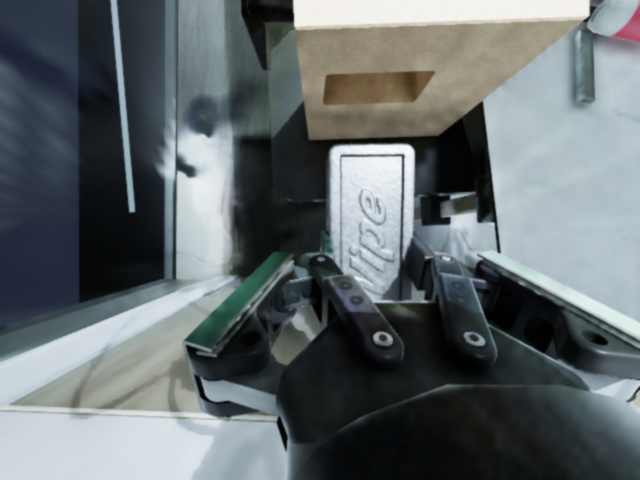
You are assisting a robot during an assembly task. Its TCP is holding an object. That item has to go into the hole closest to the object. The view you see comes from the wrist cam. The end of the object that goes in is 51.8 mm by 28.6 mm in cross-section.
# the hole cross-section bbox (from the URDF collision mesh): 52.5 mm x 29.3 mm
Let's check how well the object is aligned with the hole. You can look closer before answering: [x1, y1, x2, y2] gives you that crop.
[230, 40, 550, 360]
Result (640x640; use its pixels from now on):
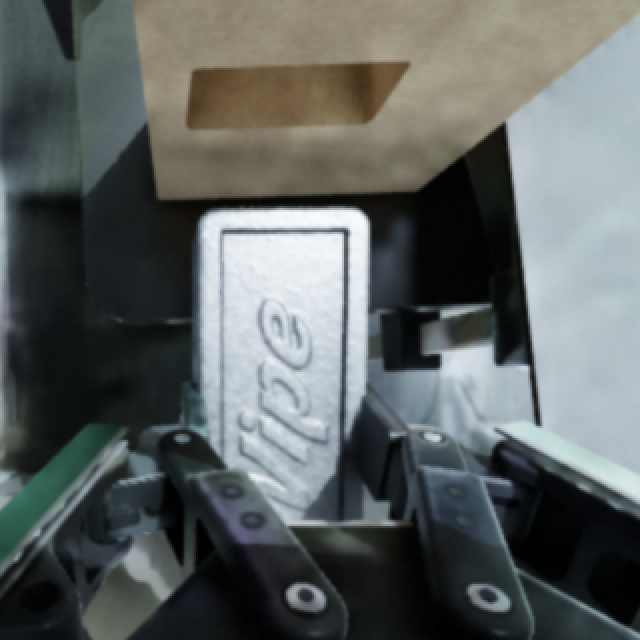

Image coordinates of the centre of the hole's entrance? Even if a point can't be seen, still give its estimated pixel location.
(288,99)

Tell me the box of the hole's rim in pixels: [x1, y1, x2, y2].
[186, 61, 416, 130]

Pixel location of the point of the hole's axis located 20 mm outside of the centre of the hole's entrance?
(290,178)

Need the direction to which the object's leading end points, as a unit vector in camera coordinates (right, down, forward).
[-0.01, -1.00, -0.07]

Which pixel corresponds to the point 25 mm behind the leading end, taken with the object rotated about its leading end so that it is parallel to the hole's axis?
(276,296)

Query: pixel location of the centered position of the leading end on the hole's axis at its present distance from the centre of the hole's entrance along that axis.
(290,181)

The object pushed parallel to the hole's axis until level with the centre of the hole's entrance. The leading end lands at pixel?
(273,149)

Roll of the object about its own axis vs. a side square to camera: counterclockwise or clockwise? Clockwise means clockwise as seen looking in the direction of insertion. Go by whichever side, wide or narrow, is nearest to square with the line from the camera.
clockwise

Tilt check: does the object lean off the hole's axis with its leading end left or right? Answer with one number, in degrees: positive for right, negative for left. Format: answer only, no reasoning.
2

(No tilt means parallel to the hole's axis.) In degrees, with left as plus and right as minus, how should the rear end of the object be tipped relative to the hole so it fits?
-2°

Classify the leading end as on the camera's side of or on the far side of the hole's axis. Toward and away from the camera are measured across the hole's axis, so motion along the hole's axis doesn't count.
far side

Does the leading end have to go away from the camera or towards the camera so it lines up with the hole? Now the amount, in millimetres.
28.3 mm towards

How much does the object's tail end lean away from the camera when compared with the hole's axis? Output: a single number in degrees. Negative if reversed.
1

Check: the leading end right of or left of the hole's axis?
left

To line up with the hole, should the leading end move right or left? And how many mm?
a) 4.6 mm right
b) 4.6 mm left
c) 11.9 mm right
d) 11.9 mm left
a
